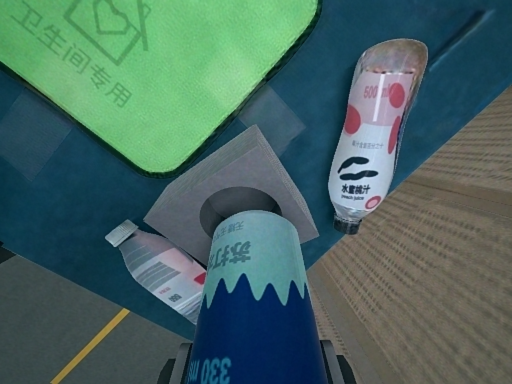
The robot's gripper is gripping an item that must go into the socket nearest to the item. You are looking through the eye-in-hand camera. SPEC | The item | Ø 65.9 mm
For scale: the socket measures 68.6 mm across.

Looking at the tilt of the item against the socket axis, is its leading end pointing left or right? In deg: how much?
0.6° right

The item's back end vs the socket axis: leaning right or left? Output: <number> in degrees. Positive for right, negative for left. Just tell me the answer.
-0.6

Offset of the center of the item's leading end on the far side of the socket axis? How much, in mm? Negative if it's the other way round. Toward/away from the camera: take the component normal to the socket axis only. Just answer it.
+5.0

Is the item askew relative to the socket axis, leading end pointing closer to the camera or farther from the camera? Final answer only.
closer

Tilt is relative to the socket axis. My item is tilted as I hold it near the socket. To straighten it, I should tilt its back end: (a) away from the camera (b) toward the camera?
b

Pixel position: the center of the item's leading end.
(255,230)

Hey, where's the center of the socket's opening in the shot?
(241,221)

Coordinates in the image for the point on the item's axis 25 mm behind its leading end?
(255,259)

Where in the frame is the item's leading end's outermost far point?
(254,248)

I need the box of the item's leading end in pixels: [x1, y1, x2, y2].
[222, 208, 289, 248]

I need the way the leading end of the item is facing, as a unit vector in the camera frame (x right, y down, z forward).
[-0.01, -0.68, 0.73]

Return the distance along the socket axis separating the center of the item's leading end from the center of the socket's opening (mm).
6.1

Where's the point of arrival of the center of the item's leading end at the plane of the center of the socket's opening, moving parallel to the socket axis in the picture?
(255,225)

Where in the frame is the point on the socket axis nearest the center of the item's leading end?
(241,226)
